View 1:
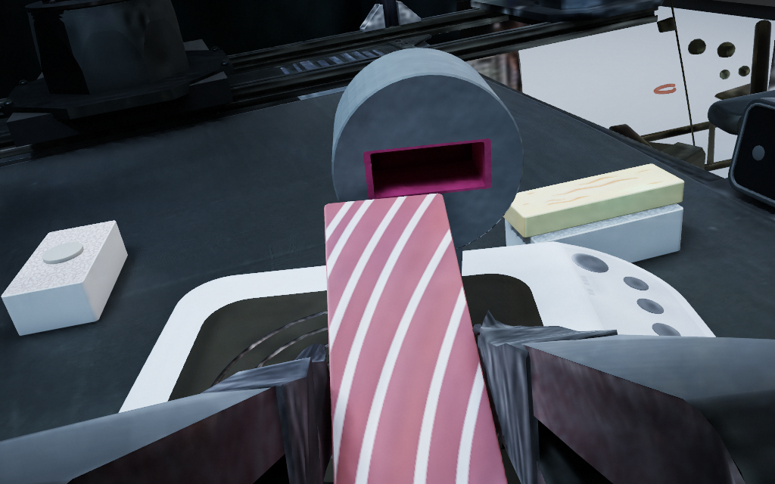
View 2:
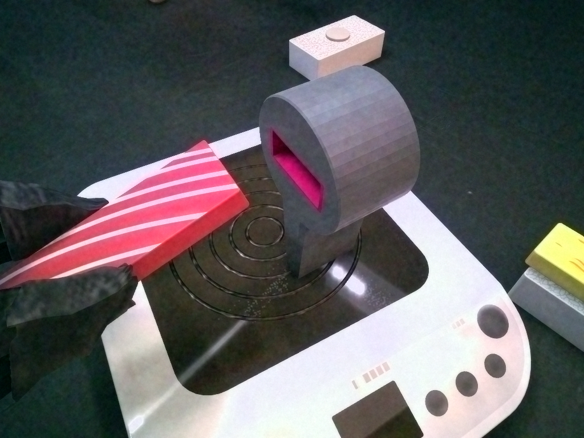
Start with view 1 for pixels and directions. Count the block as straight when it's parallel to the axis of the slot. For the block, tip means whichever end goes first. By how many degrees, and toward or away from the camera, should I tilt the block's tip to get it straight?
17 degrees, away from the camera.
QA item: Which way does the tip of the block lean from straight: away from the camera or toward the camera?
The tip leans 17° toward the camera.
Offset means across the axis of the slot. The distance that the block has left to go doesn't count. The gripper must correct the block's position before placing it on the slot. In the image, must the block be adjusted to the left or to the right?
To the right
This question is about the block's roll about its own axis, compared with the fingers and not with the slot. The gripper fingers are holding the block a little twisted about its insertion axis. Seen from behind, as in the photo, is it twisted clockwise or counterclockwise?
Clockwise
